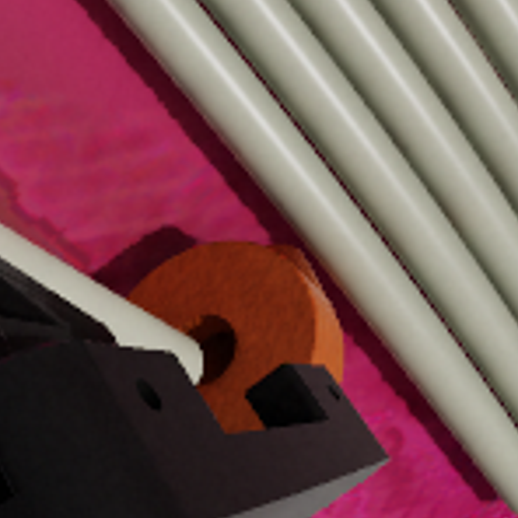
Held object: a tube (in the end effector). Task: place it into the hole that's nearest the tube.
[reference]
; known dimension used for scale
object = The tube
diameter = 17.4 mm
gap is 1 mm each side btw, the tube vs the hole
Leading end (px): (171,369)
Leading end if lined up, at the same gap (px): (183,337)
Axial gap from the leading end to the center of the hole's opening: 9.3 mm
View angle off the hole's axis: 35°
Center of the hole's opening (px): (200,350)

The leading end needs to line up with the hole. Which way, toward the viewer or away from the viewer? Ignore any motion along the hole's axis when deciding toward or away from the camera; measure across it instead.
Away

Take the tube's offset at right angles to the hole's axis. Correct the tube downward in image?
No
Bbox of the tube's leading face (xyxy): [140, 335, 203, 404]
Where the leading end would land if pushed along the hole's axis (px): (189,381)
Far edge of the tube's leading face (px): (149,353)
